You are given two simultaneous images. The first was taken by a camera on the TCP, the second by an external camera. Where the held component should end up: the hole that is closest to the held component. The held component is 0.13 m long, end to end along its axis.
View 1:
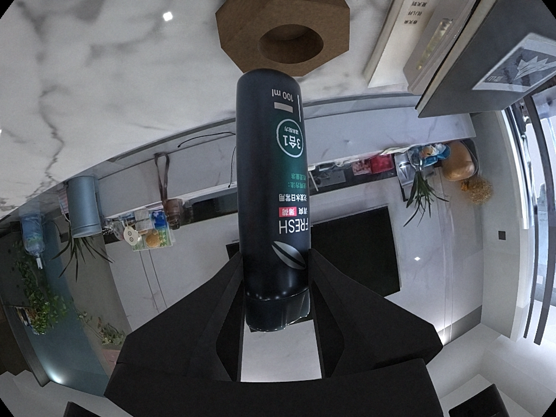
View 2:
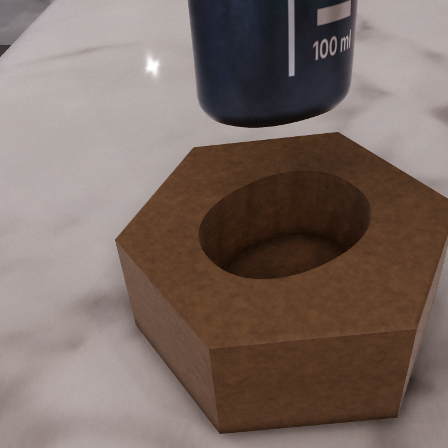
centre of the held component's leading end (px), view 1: x=269, y=81
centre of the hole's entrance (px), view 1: x=292, y=46
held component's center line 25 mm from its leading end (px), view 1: x=270, y=121
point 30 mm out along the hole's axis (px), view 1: x=306, y=86
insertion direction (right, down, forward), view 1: [-0.23, -0.97, 0.00]
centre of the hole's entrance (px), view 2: x=284, y=220
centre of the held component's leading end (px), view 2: x=273, y=106
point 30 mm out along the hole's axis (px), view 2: x=285, y=109
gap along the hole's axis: 20 mm
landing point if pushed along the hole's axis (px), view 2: x=274, y=173
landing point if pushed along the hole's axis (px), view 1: x=262, y=55
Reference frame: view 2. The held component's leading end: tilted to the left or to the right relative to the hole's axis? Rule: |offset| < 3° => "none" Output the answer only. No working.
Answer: none
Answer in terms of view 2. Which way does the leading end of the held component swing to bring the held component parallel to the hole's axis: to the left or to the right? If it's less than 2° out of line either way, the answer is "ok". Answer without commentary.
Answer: ok
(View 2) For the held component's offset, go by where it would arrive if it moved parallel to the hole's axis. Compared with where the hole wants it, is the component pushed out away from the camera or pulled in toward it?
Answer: Pushed out
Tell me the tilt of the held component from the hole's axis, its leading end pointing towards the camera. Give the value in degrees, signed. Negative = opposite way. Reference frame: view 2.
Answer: 10
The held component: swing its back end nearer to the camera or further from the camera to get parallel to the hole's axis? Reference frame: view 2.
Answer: nearer
